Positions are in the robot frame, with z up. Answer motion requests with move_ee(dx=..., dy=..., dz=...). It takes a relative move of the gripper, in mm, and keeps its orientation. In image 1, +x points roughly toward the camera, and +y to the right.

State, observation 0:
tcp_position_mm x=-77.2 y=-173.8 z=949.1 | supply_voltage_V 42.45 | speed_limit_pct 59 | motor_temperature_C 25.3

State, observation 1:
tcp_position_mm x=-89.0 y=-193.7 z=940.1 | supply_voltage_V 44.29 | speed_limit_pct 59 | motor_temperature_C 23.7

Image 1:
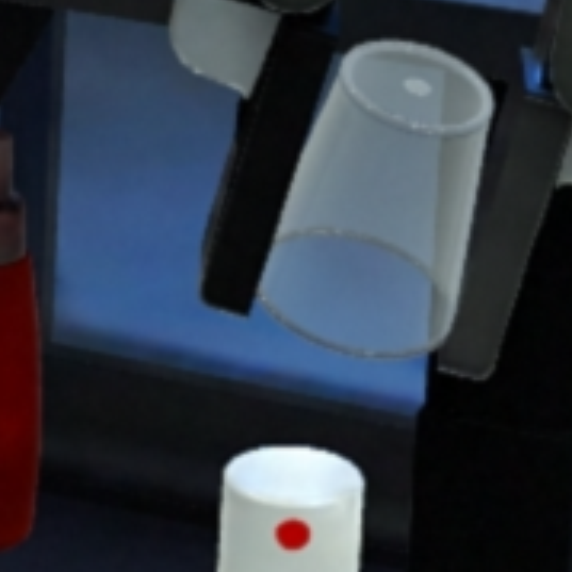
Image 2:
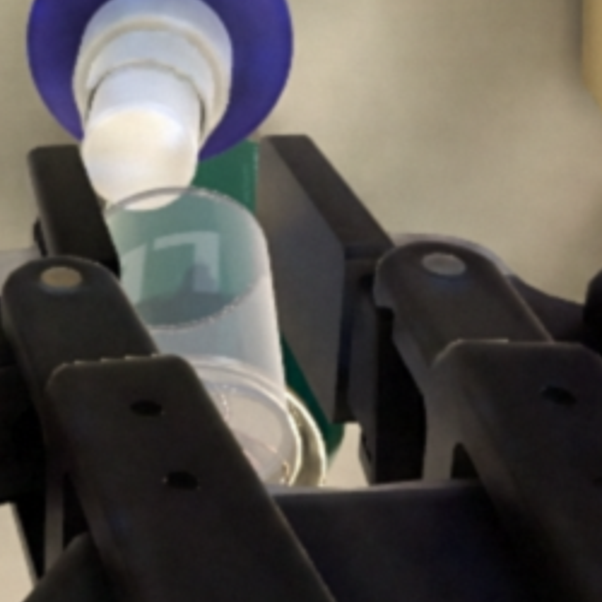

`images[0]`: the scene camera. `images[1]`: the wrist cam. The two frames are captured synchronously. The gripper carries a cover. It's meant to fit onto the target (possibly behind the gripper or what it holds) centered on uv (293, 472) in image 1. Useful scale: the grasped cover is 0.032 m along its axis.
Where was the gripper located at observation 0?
x=-77.2 y=-173.8 z=949.1

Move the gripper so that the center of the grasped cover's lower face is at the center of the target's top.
move_ee(dx=-2.2, dy=-6.1, dz=-25.6)
